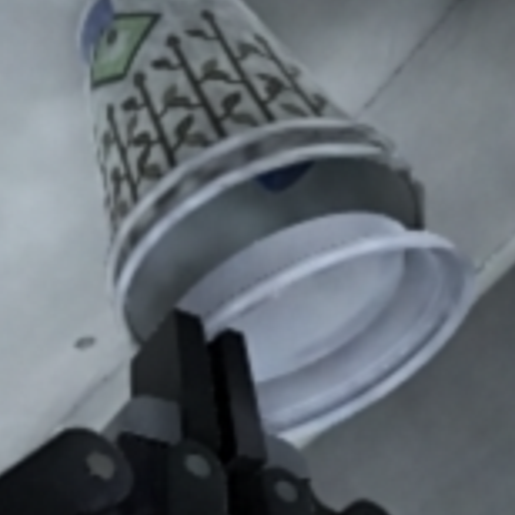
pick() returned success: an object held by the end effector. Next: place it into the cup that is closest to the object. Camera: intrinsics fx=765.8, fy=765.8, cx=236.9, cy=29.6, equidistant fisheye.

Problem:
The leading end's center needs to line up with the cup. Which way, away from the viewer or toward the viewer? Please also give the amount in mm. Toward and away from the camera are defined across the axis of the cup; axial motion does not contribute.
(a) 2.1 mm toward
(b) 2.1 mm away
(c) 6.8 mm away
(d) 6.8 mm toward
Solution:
d
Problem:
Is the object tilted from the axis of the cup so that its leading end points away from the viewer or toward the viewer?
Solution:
toward
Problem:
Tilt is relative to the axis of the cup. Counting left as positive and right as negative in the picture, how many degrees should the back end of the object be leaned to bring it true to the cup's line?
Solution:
2°
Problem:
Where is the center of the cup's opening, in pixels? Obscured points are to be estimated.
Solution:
(280, 277)
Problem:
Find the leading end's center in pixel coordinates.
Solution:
(289, 306)
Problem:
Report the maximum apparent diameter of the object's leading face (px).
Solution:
277 px
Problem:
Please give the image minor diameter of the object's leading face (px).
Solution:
127 px
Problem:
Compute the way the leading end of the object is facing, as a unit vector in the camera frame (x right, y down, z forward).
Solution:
[-0.38, -0.56, 0.73]
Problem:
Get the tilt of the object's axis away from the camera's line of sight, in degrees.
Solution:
63°
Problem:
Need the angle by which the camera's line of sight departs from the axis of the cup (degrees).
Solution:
58°
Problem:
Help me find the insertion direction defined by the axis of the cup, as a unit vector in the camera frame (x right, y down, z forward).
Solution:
[-0.34, -0.54, 0.77]
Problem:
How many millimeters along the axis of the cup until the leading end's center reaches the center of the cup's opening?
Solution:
5.4 mm
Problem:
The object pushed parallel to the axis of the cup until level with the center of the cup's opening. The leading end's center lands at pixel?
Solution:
(282, 291)
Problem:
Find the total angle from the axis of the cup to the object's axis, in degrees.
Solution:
3°
